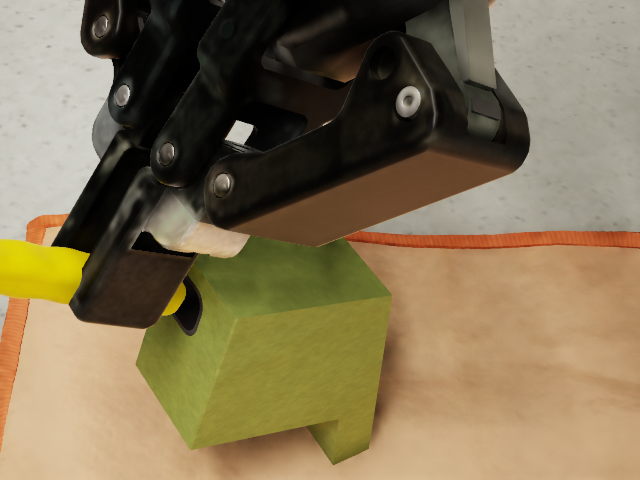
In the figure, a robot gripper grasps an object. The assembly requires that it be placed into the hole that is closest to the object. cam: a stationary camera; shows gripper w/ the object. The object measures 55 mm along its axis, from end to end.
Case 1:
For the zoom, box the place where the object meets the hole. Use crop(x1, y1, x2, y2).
crop(0, 140, 280, 420)
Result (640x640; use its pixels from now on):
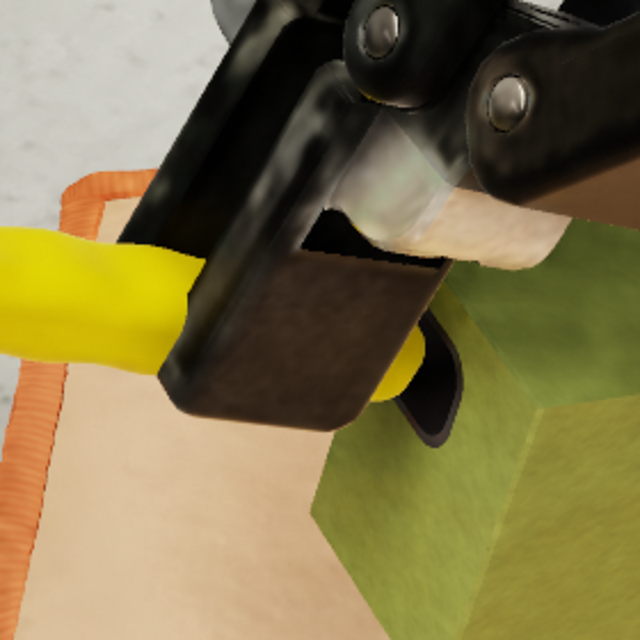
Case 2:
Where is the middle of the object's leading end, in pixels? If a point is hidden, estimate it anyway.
(401, 346)
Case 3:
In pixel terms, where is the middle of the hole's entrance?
(423, 372)
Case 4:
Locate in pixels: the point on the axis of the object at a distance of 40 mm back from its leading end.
(72, 298)
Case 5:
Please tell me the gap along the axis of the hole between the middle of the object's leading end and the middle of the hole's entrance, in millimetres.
3.7 mm
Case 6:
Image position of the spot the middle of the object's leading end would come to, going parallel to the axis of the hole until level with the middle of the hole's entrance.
(433, 342)
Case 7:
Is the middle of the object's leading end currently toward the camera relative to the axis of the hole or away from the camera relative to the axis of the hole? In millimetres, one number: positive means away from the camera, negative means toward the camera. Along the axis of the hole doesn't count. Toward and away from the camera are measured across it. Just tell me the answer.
-2.9
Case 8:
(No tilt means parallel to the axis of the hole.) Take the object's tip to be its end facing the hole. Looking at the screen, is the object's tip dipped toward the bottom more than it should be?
Yes
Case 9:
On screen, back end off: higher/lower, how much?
Higher, 12°
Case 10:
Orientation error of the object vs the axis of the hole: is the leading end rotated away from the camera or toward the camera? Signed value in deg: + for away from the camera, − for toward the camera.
11
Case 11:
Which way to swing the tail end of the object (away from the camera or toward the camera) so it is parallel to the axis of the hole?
Away
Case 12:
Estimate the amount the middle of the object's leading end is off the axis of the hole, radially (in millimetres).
4.1 mm
